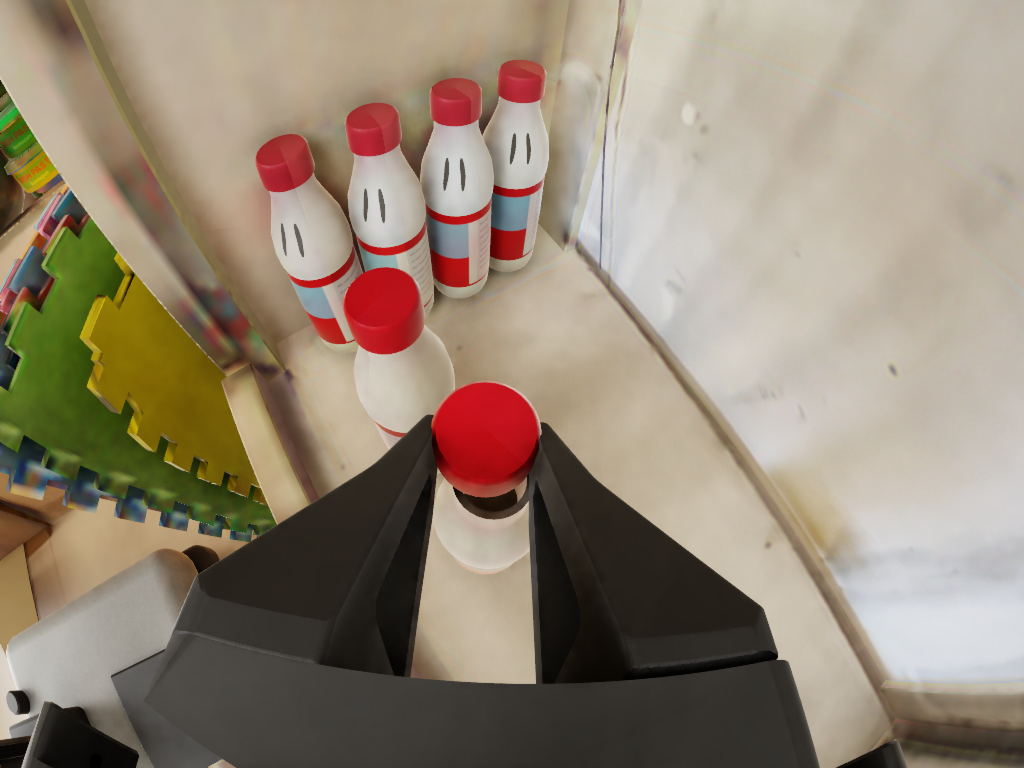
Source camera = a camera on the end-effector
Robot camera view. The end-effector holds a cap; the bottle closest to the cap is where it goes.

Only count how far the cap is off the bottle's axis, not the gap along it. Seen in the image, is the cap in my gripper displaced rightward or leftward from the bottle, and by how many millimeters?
Leftward, 2 mm

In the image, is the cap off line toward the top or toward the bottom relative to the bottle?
Toward the top

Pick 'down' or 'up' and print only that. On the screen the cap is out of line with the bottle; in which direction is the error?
up
